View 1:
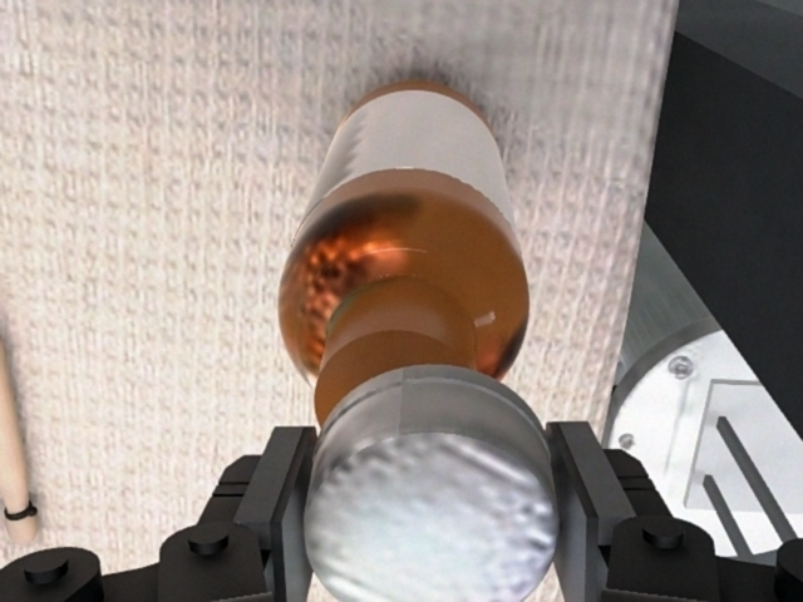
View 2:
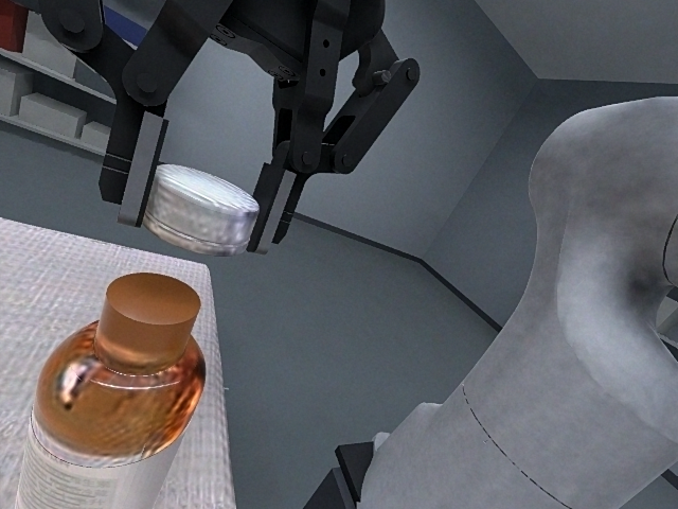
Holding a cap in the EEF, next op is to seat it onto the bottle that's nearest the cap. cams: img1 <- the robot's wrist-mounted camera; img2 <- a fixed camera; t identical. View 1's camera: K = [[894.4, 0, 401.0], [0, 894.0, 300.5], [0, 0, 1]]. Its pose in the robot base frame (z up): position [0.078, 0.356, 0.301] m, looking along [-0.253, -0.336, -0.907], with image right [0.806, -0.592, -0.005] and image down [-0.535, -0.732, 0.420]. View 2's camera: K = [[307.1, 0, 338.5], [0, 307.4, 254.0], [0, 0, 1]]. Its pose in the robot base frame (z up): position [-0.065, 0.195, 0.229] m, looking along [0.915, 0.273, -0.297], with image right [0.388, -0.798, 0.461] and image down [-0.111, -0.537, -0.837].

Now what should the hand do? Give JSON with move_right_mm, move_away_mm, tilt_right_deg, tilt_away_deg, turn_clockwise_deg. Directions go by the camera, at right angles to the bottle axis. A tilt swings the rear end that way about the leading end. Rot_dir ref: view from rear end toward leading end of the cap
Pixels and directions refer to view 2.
{"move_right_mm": -5.3, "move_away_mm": -7.0, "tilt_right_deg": 0, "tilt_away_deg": 0, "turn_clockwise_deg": 0}
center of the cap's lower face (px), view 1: [431, 467]
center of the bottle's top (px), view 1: [396, 403]
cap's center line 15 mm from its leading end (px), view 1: [433, 523]
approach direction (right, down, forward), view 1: [0.01, -0.42, 0.91]
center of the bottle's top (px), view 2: [157, 296]
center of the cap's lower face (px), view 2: [197, 229]
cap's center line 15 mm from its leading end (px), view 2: [209, 196]
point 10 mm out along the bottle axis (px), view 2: [164, 276]
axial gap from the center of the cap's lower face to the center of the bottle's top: 30.7 mm
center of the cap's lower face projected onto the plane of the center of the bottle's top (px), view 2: [174, 290]
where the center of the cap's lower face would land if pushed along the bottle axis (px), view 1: [427, 378]
